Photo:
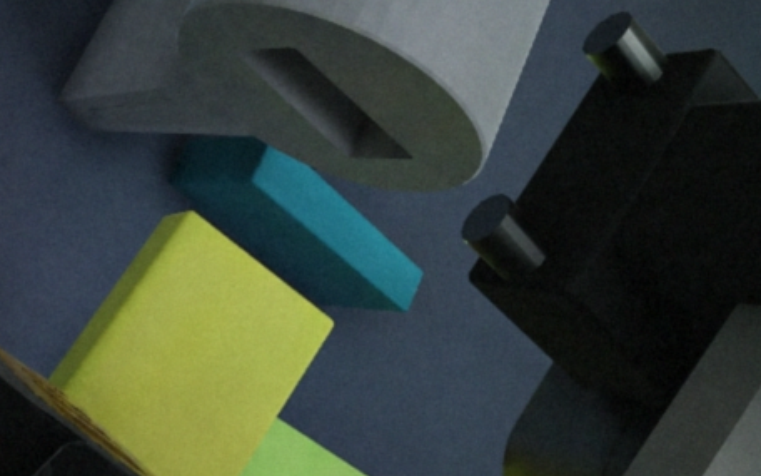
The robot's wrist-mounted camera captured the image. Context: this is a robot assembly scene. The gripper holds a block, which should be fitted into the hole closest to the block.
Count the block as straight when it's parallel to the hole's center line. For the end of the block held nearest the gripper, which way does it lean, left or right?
left
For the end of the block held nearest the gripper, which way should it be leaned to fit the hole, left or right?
right
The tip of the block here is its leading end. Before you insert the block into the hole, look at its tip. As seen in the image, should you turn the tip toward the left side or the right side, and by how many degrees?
The left side, 9 degrees
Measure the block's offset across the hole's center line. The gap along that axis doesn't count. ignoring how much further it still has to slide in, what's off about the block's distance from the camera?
it's too close
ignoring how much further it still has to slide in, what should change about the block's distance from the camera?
make it farther
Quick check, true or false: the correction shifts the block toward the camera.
False
